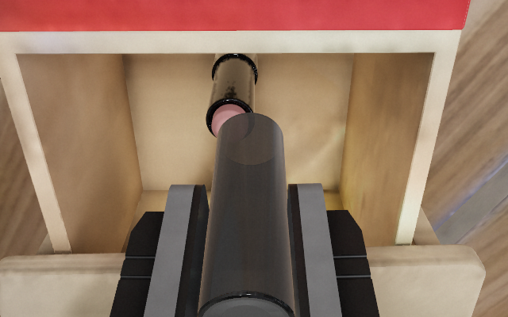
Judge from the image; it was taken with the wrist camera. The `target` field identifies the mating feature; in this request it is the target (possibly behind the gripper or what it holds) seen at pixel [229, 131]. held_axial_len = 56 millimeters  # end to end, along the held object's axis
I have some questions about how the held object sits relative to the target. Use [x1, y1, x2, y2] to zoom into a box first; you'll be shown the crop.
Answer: [180, 30, 360, 210]
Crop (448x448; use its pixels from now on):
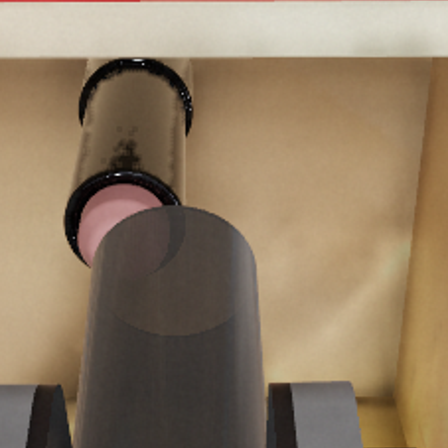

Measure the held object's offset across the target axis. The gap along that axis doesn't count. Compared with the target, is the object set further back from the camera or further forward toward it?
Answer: Further forward

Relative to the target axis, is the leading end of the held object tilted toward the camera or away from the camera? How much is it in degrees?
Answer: 7.2° toward

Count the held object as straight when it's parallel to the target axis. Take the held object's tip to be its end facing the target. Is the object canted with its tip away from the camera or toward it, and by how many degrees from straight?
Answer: Tip toward the camera, 7.2°

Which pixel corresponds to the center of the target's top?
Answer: (122, 251)

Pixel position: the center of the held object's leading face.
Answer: (174, 274)

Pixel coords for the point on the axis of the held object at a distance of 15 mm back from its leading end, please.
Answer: (172, 361)

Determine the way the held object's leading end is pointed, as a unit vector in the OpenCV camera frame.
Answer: [0.01, -0.63, 0.78]

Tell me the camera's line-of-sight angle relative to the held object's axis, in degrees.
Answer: 36.7

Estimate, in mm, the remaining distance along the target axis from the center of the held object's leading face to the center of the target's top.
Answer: 14 mm

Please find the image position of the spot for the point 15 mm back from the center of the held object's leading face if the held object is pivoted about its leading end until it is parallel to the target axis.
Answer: (174, 347)

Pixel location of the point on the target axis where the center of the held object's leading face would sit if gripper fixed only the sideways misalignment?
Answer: (117, 308)

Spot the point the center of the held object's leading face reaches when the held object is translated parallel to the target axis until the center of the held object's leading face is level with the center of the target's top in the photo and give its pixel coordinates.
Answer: (174, 219)
